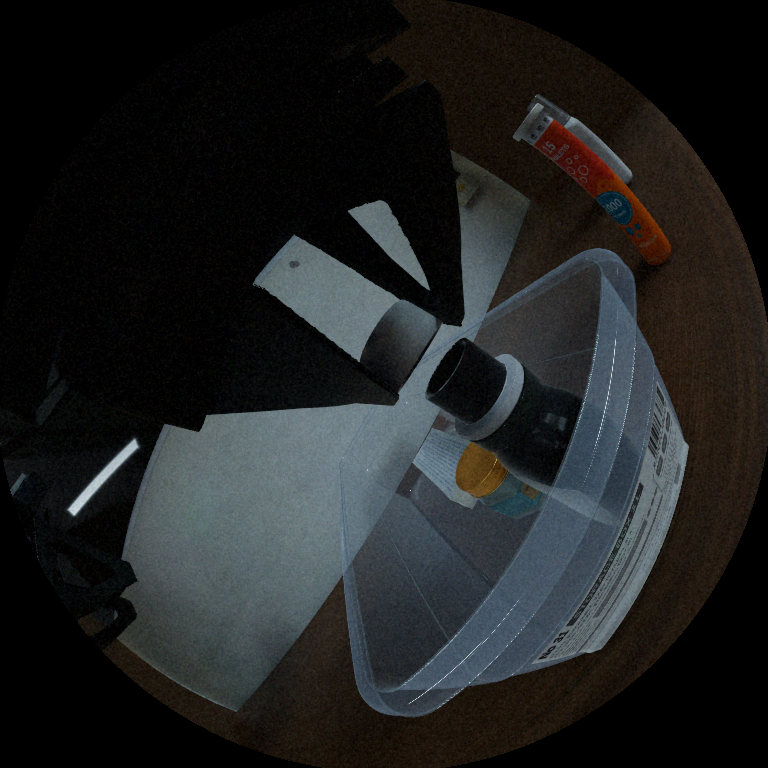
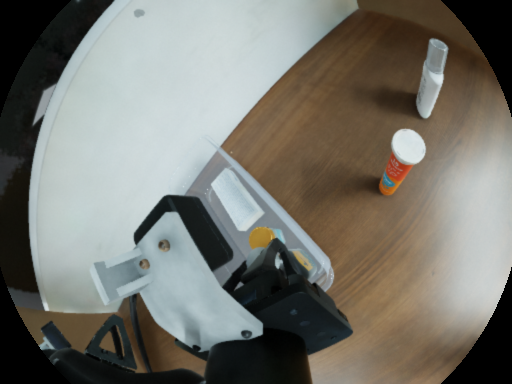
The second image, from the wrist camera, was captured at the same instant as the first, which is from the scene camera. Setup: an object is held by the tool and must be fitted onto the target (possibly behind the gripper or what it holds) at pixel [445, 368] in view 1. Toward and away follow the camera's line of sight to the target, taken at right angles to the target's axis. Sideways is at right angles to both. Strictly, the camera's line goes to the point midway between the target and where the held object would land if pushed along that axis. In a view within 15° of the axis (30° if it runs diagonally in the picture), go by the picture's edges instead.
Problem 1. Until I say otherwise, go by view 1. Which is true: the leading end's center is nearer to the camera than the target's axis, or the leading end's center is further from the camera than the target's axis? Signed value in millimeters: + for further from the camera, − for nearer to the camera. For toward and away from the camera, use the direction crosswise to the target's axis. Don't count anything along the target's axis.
14.7

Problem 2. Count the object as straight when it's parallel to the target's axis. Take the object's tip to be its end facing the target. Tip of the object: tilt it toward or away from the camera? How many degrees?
Away, 11°

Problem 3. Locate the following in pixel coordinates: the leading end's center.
(420, 358)

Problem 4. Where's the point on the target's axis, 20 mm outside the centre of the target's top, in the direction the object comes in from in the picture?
(389, 332)

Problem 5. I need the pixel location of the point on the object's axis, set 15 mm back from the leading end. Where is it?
(384, 335)

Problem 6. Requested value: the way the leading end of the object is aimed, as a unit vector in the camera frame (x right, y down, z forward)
[0.84, 0.54, -0.10]

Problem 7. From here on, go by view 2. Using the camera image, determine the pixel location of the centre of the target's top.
(275, 274)

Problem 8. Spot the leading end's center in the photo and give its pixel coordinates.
(266, 263)

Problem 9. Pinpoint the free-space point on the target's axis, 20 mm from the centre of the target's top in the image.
(266, 278)

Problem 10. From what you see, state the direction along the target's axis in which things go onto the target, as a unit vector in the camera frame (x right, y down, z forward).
[0.49, 0.24, 0.84]

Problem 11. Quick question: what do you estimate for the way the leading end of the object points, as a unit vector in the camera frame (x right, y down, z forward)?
[0.55, 0.40, 0.74]

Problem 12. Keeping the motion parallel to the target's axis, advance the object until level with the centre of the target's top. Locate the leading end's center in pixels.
(269, 262)

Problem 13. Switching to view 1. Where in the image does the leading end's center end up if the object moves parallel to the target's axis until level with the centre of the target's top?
(433, 366)
